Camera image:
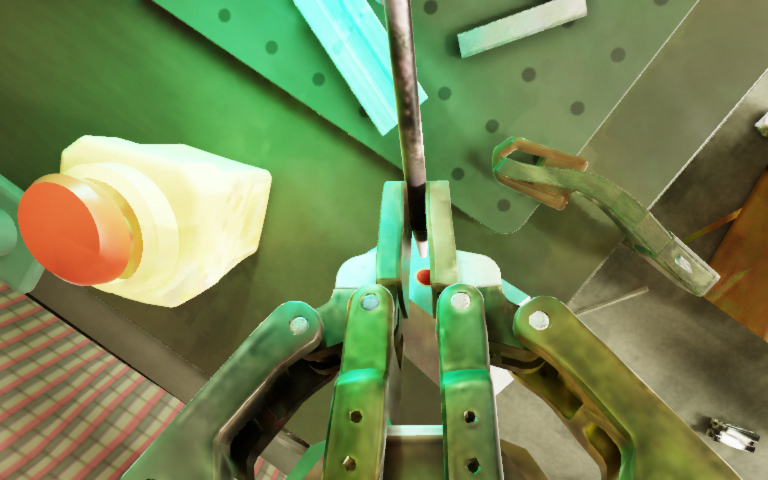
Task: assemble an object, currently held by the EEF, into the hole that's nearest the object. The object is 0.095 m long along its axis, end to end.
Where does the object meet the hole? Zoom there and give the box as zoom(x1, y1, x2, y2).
zoom(360, 180, 510, 330)
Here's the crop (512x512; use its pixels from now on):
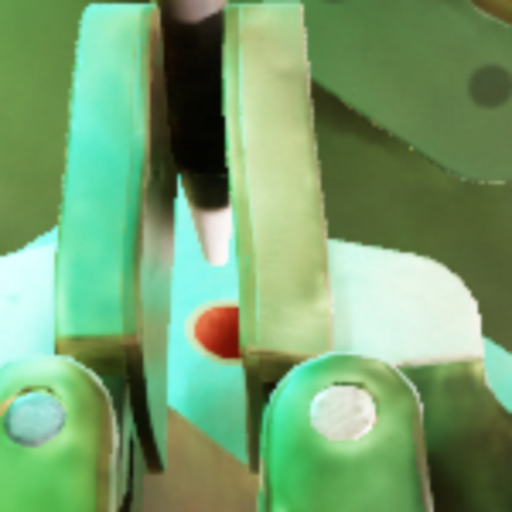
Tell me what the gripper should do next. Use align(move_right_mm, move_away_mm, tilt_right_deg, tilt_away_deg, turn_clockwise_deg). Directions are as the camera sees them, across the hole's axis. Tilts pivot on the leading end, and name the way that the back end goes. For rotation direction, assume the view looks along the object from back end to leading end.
align(0.9, -3.8, -1, -1, 0)
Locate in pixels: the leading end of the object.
(215, 259)
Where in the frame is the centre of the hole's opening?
(232, 331)
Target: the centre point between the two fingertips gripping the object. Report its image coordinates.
(199, 75)
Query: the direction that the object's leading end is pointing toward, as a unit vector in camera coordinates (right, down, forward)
[0.13, 0.77, 0.62]
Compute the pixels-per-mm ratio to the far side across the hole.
6.8
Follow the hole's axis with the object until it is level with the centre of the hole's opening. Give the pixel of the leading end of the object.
(220, 307)
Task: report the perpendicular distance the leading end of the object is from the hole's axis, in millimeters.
4 mm
